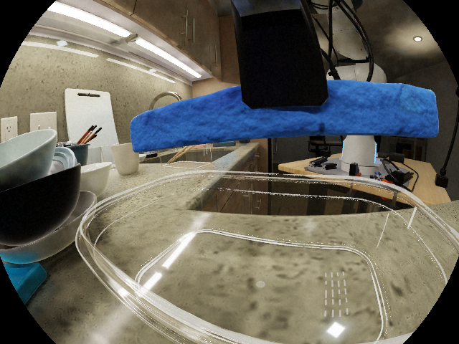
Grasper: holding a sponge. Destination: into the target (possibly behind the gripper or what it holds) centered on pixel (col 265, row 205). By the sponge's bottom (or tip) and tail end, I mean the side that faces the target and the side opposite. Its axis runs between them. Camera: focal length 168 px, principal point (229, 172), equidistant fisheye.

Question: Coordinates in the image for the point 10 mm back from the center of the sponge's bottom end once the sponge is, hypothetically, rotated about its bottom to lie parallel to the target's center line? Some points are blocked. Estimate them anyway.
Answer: (282, 113)
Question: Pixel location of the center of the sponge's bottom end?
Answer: (283, 135)
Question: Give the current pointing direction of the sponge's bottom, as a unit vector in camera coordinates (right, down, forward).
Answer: [0.10, 0.97, 0.20]
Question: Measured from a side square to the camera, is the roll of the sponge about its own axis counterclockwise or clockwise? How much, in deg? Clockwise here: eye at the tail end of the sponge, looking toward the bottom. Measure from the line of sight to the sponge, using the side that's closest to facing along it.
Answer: clockwise, 3 degrees
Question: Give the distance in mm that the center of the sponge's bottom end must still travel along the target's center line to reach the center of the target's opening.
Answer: 31.5 mm
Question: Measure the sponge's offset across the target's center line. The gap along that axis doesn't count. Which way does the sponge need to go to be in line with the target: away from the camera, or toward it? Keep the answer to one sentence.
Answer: It needs to go toward the camera.
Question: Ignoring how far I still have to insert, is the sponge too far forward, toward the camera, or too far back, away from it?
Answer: It's too far back.
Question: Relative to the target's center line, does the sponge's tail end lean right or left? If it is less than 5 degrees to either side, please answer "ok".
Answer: ok
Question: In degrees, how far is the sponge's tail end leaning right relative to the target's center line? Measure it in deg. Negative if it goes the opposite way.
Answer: -3
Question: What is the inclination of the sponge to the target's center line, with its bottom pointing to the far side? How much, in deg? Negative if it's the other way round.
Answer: -1
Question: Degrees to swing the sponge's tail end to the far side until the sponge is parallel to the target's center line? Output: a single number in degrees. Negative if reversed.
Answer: -1
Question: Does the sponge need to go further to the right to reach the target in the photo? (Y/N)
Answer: N
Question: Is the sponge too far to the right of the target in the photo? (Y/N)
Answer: Y
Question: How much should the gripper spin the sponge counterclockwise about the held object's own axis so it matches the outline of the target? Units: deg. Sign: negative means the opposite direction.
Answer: -3
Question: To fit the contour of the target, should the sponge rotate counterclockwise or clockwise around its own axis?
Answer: clockwise
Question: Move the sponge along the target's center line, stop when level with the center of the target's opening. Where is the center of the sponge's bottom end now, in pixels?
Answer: (282, 201)
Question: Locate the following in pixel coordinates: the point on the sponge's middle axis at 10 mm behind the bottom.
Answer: (281, 113)
